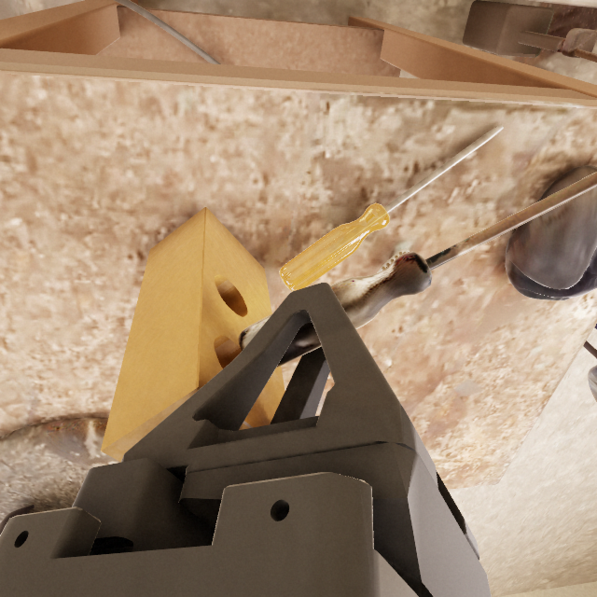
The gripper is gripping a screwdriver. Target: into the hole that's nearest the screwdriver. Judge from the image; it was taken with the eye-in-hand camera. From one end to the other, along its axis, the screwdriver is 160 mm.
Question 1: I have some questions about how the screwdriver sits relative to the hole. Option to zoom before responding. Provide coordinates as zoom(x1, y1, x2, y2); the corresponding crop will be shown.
zoom(160, 220, 410, 470)
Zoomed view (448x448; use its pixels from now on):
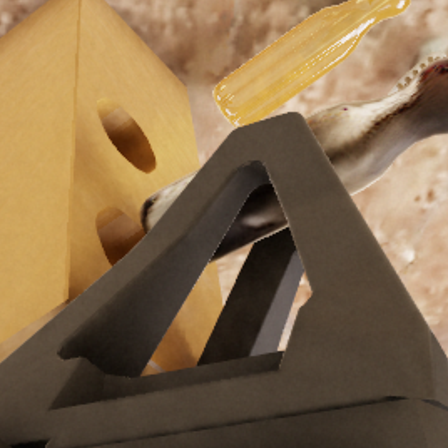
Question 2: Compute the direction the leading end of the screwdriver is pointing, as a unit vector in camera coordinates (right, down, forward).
[-0.88, 0.45, 0.16]
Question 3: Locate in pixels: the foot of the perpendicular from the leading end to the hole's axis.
(142, 246)
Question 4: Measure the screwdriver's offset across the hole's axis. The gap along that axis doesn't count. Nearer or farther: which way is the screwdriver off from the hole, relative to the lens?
Farther
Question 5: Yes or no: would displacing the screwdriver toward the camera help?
Yes
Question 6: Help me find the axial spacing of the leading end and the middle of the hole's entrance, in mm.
2
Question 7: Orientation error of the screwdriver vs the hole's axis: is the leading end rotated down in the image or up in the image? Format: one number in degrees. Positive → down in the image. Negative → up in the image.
-6.4
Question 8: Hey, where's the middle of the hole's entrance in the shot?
(133, 252)
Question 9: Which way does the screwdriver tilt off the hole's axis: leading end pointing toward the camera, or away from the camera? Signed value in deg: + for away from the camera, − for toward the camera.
-4.5
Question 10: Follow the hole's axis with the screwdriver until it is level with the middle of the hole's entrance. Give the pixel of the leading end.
(144, 247)
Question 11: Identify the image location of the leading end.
(153, 241)
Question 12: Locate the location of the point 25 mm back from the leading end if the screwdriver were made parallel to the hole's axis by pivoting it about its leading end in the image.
(255, 174)
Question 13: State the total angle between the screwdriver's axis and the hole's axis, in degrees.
7.8
